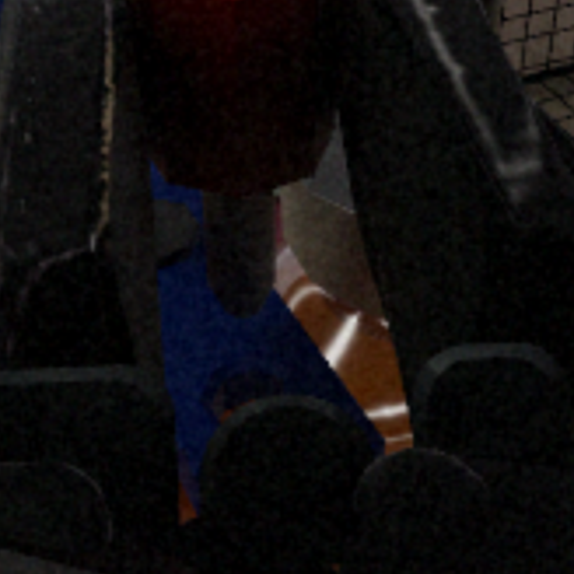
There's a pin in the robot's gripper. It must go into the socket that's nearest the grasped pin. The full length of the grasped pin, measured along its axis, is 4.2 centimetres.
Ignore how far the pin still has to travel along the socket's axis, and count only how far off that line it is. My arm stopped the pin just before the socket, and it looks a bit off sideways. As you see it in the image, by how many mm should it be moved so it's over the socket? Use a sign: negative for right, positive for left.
-1 mm

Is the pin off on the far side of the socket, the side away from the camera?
Yes

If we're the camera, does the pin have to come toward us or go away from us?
toward us
